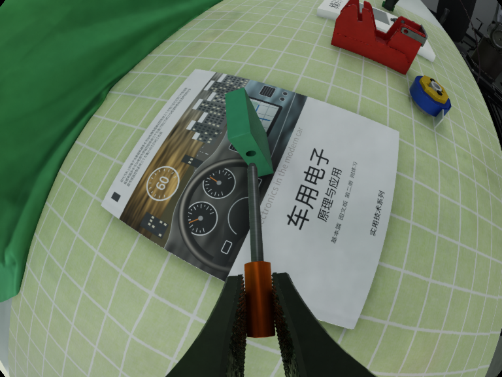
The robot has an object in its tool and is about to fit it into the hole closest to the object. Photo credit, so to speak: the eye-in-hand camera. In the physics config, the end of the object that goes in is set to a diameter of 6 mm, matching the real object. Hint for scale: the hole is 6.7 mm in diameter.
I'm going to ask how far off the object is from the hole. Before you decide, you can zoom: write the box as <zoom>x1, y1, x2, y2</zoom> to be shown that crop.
<zoom>200, 100, 300, 200</zoom>
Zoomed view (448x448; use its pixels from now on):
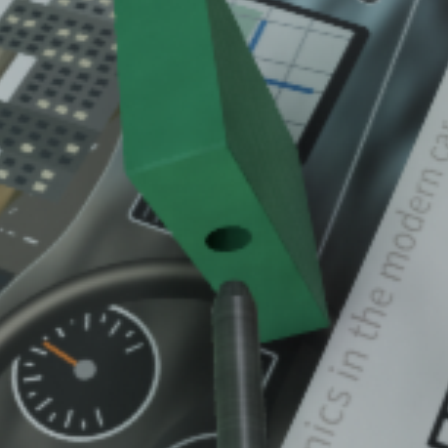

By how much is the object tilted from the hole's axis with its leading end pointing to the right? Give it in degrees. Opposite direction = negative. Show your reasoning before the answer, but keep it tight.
Leading end at (233, 289)
20 mm back along its center line: (240, 413)
If it were straight, that would be at (251, 426)
The difference has a component of 9.0 px to the left
At about 8.01 px/mm, that's 9.0 / 8.01 = 1.1 mm
Its back end leans asin(1.1 / 20) = 3° that way, so its leading end points to the right
Final answer: 3

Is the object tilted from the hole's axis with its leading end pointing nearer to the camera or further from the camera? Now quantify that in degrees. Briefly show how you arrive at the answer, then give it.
If it were straight, the object would be seen about 61° from end-on
It's seen about 50° from end-on
Its back end leans 61 - 50 = 11° nearer to the camera, so its leading end points further from the camera
Final answer: Further, 11°

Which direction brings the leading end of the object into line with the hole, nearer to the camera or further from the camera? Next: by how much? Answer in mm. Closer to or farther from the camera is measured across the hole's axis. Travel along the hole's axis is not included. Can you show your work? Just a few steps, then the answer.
Leading end at (233, 289), hole at (228, 239)
Gap along the axis ≈ 9.1 mm
Pushed straight in, it lands at (226, 233)
Its miss has a component of 6.4 px nearer to the camera
Scale that way ≈ 3.77 px/mm
Offset = 6.4 / 3.77 = 1.7 mm
Final answer: Further, 1.7 mm

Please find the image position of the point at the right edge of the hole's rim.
(252, 236)

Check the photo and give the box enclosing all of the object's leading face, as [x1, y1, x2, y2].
[215, 277, 251, 300]

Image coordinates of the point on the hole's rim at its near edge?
(226, 226)

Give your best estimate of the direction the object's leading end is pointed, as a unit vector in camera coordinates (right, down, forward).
[-0.04, -0.83, 0.56]
